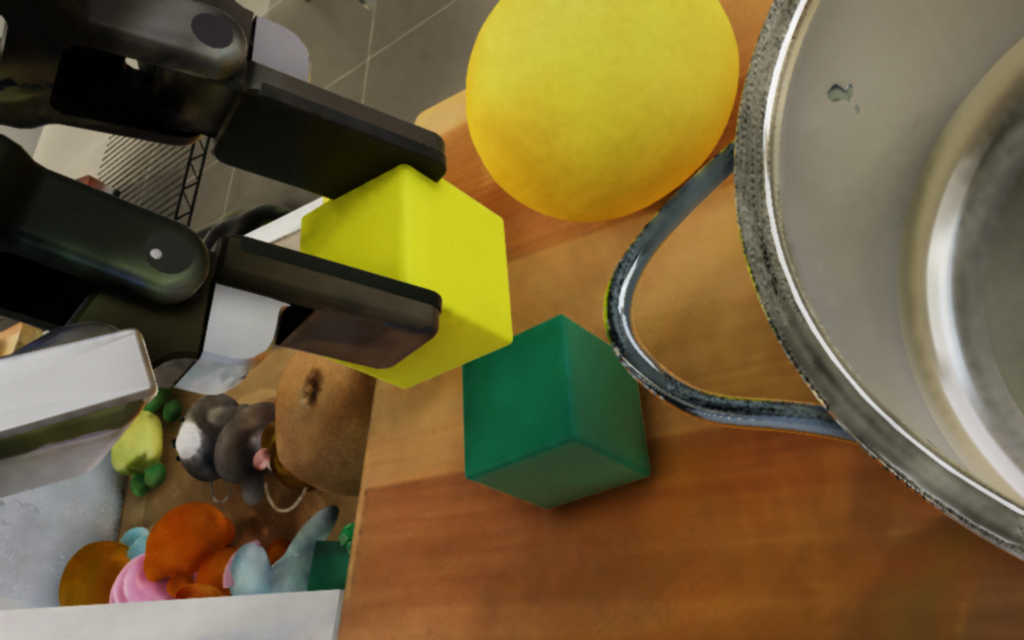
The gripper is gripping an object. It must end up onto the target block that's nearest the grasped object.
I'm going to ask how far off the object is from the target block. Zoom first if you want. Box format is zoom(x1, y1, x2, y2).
zoom(250, 170, 710, 630)
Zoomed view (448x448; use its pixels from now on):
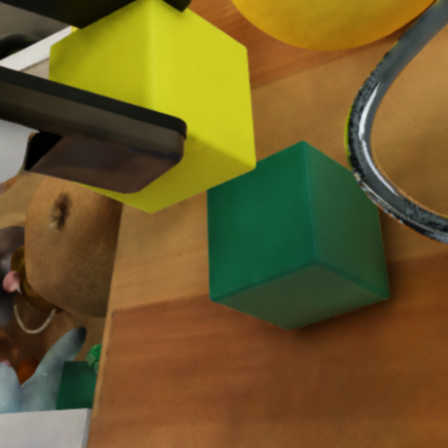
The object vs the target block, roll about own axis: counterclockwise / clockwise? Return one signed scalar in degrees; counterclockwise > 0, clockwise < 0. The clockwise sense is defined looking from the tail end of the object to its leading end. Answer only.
-1
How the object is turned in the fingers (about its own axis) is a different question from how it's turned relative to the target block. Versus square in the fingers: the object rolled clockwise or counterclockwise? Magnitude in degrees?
Counterclockwise, 5°
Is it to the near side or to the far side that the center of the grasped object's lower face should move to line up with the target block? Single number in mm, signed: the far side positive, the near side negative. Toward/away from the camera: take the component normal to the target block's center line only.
-9
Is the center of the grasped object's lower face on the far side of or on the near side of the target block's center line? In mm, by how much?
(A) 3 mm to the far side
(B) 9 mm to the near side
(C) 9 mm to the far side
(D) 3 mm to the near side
C
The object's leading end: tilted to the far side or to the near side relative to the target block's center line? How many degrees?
Far side, 3°
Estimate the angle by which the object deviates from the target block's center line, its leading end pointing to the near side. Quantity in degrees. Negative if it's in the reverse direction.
-3
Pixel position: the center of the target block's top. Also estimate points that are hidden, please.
(255, 219)
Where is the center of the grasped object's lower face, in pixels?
(199, 131)
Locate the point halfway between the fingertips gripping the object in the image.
(161, 84)
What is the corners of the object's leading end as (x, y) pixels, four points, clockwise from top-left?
(149, 98), (248, 46), (259, 169), (150, 215)
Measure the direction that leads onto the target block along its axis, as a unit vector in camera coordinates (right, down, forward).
[0.63, 0.38, 0.67]
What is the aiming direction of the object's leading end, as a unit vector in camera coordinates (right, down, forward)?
[0.62, 0.34, 0.71]
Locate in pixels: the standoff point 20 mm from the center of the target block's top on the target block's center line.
(192, 187)
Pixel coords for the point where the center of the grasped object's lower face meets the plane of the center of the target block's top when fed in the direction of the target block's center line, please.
(254, 163)
